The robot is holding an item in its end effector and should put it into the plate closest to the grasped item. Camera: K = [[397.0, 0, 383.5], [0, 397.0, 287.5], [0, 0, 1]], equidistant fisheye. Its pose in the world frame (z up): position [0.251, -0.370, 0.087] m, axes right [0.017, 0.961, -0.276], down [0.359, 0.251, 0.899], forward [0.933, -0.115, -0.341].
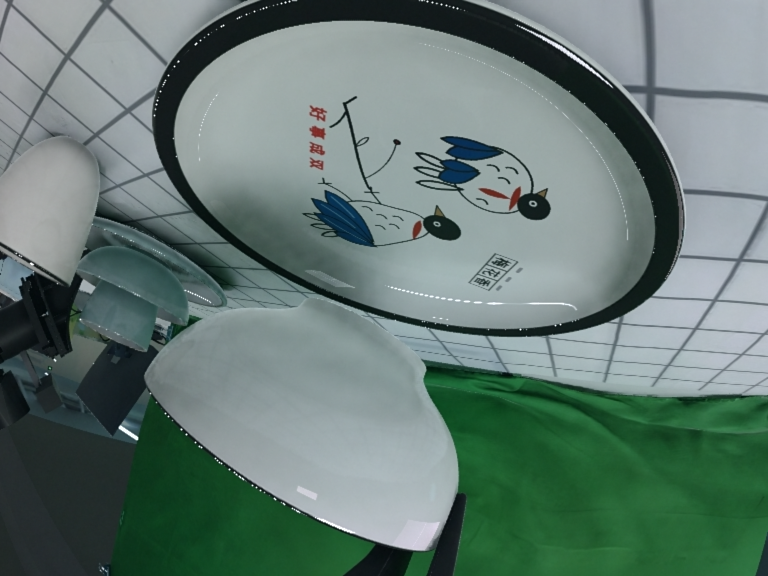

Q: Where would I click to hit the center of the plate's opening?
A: (395, 246)

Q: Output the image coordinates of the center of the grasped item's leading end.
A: (364, 337)

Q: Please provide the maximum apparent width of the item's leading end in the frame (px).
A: 141

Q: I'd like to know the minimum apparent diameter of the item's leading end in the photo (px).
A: 33

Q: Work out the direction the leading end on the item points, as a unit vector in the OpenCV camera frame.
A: [0.48, -0.80, 0.35]

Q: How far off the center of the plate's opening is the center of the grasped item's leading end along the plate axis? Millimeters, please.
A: 32 mm

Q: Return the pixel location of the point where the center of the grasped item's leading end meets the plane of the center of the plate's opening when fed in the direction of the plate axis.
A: (388, 259)

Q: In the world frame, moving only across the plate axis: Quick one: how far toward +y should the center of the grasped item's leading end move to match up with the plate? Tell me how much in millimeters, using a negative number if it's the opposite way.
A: 3

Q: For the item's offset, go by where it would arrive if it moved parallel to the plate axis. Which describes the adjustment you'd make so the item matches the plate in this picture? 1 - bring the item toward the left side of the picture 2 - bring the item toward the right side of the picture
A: 2

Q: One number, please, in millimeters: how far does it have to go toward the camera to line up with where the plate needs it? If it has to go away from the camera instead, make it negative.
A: +13 mm

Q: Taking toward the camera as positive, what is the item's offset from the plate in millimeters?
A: -13 mm

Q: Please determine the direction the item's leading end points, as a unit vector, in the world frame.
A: [0.05, 0.22, -0.97]

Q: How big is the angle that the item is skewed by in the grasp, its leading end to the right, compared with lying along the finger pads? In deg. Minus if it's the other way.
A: 10

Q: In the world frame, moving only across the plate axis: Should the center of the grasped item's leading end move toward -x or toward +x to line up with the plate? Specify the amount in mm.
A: 13 mm -x

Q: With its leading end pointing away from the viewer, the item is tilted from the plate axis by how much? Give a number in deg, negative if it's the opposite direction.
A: 1

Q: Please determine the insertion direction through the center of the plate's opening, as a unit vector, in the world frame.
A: [0.00, 0.00, -1.00]

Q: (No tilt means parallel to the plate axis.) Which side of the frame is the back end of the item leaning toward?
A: Left

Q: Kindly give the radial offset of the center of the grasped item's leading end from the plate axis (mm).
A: 13
